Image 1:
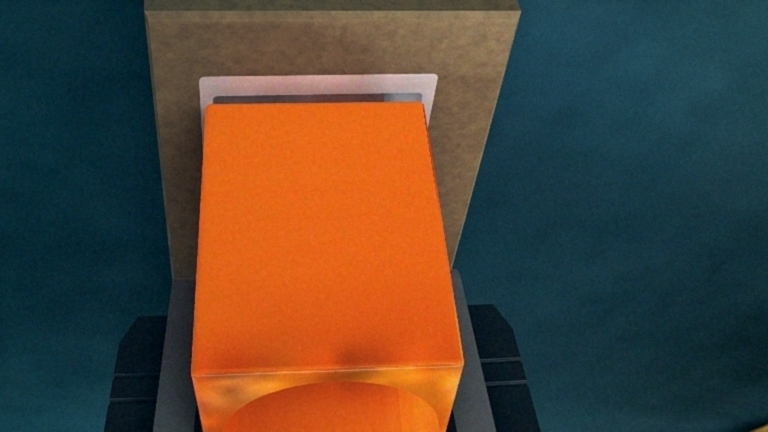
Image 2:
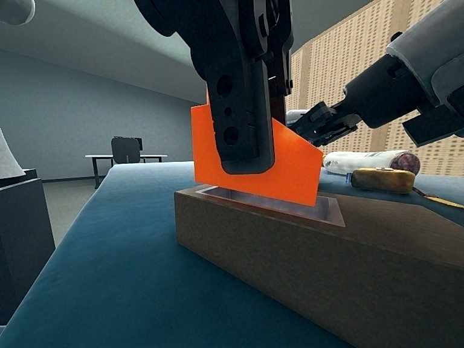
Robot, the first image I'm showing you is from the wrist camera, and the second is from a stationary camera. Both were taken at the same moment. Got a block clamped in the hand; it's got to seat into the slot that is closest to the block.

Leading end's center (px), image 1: (314, 238)
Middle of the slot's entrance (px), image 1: (309, 233)
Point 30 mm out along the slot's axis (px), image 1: (329, 388)
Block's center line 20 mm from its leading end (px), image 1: (319, 346)
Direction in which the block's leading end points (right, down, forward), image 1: [-0.08, -0.78, 0.62]
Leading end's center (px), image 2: (252, 184)
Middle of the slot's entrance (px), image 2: (260, 194)
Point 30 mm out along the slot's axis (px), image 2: (263, 139)
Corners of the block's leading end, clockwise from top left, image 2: (194, 182), (222, 172), (314, 186), (314, 207)
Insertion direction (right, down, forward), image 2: [-0.01, 0.99, 0.15]
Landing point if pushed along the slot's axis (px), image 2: (251, 193)
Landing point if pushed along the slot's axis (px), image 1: (311, 212)
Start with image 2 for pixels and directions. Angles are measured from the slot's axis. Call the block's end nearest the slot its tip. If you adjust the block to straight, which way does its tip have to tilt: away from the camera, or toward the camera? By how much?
Toward the camera, 4 degrees
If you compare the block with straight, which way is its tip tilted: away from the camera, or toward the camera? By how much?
Away from the camera, 4 degrees
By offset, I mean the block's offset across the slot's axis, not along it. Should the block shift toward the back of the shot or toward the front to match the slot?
Toward the front
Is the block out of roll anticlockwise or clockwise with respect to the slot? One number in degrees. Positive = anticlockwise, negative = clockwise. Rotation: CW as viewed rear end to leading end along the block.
+3
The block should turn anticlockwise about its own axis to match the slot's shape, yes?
No
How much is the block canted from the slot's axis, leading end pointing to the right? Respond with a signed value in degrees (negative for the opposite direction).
-1
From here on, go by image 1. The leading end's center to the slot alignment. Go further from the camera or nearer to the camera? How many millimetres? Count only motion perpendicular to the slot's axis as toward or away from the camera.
5.4 mm further
